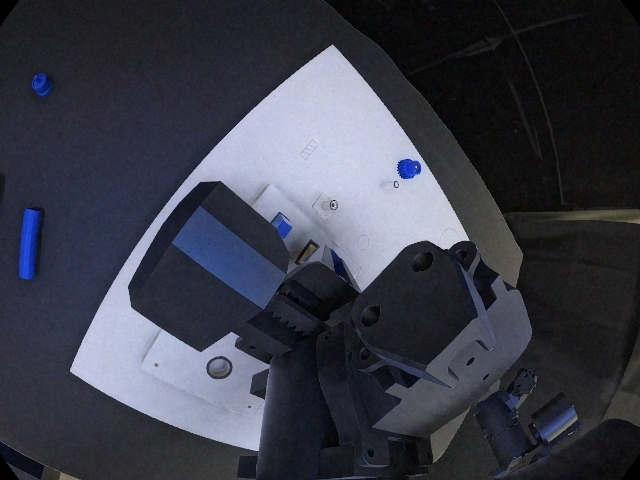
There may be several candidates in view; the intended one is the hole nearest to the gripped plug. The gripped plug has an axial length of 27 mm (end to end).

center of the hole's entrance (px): (308, 256)
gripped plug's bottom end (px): (313, 257)
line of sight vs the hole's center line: 29.5°
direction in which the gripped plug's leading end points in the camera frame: [-0.38, -0.17, 0.91]
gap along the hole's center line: 10.5 mm
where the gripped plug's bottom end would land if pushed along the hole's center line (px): (307, 255)
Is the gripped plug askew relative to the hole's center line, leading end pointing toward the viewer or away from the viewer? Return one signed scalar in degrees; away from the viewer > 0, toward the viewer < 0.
6.4
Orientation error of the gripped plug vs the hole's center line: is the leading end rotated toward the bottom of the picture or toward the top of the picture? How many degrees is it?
7.2° up
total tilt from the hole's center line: 9.6°
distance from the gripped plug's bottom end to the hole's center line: 1.6 mm
